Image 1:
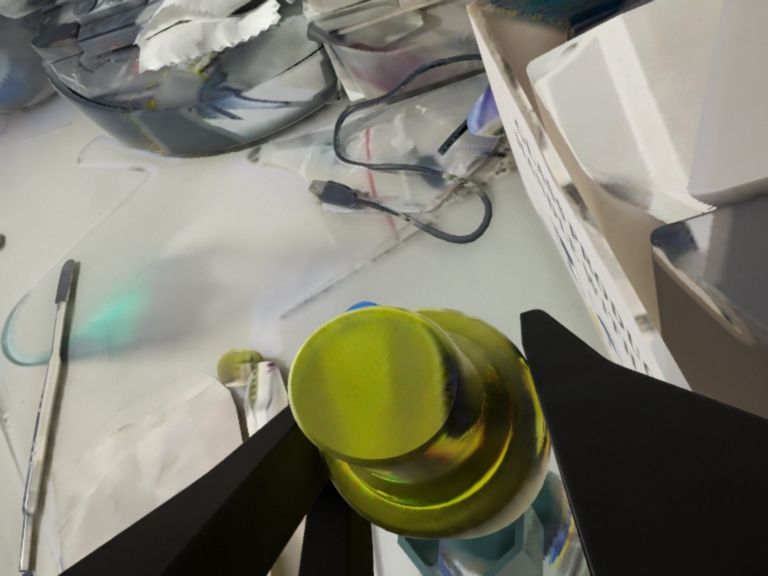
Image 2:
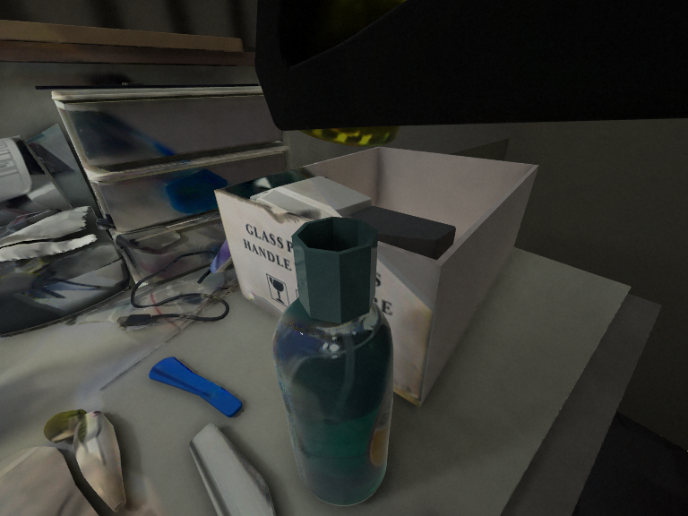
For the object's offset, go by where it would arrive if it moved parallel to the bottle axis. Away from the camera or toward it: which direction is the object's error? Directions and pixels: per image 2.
Away from the camera.

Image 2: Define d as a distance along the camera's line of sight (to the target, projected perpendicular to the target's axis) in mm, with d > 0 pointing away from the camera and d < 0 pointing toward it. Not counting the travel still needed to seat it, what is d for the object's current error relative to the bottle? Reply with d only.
6.9

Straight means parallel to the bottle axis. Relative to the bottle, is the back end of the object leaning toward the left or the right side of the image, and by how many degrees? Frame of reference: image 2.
Toward the right side, 11 degrees

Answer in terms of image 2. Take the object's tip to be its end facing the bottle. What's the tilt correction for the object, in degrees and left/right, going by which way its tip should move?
11° right

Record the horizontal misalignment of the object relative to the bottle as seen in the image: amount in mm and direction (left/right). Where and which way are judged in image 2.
2.0 mm right

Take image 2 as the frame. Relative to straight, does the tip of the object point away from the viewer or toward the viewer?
away

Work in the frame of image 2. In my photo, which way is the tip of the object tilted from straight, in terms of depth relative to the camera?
Away from the camera
